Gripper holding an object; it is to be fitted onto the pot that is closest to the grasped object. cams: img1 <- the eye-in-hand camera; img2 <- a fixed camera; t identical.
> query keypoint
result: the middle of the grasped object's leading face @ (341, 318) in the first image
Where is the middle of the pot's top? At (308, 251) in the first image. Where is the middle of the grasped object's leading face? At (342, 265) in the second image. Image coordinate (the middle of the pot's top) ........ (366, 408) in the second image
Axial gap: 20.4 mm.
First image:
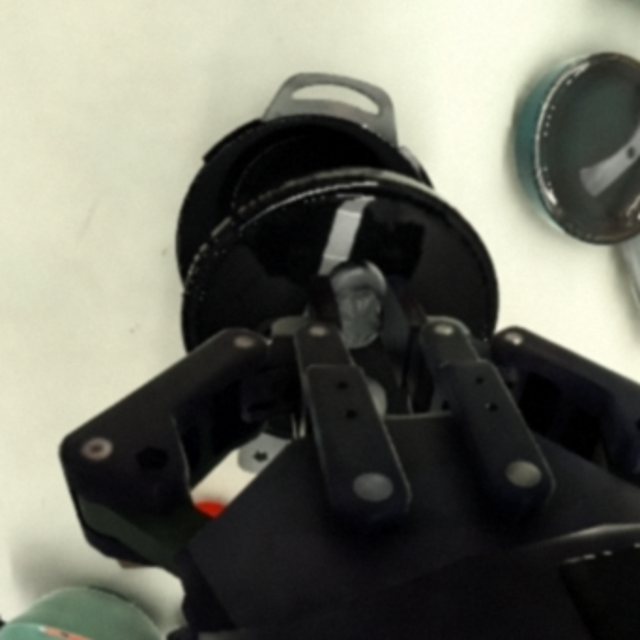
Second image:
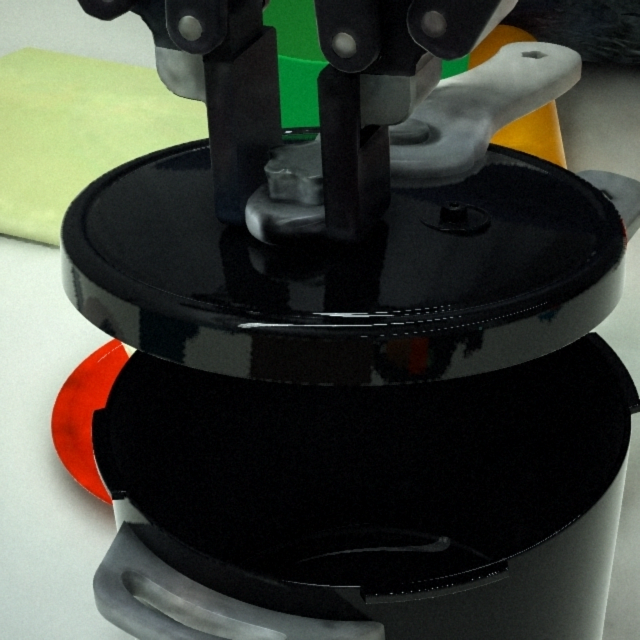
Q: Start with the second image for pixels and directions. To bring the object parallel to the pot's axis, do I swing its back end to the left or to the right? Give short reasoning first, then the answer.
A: Leading end at (342, 265)
10 mm back along its center line: (343, 222)
If it were straight, that would be at (341, 226)
The difference has a component of 1.6 px to the right
At about 4.6 px/mm, that's 1.6 / 4.6 = 0.3 mm
Its back end leans asin(0.3 / 10) = 2° that way, so its leading end points to the left
=> Left
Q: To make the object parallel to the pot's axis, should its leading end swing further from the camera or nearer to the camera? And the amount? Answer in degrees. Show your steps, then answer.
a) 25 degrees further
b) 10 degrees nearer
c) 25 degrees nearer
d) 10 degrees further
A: If it were straight, the object would be seen about 57° from end-on
It's seen about 67° from end-on
Its back end leans 67 - 57 = 10° further from the camera, so its leading end points nearer to the camera
=> d
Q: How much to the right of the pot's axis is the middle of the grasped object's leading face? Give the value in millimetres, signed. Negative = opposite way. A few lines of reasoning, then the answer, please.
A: Leading end at (342, 265), pot at (366, 408)
Gap along the axis ≈ 20.4 mm
Pushed straight on, it lands at (344, 340)
Its miss has a component of 20.4 px to the left
Scale that way ≈ 4.53 px/mm
Offset = 20.4 / 4.53 = 4.5 mm
=> -4.5
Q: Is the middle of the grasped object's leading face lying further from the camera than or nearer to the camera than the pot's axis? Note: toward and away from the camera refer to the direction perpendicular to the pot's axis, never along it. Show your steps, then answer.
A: The second image: leading end at (342, 265), pot at (366, 408)
The first image: leading end at (341, 318), pot at (308, 251)
Let g be the gap along the axis, d the offset away from the second image's camera, and s the offset to the right in the second image
s ≈ -4.5 mm
In the second image it looks 31.5 mm out along the axis: 0.8 g + 0.6 d = 31.5
In the first image it looks 27.0 mm out along the axis: 0.26 g + 0.91 d + 0.31 s = 27.0
Solving: g = 20.3 mm, d = 25.4 mm
=> Further
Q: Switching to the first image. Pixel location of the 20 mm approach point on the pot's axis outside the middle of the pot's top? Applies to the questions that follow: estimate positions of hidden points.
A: (308, 265)
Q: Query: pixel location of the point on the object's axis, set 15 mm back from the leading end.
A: (345, 341)
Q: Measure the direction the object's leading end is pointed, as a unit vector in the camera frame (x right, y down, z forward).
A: [0.01, -0.35, 0.94]
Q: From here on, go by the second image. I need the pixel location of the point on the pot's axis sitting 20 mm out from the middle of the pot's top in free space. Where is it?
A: (365, 331)
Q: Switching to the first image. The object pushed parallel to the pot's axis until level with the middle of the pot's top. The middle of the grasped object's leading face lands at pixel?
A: (338, 300)
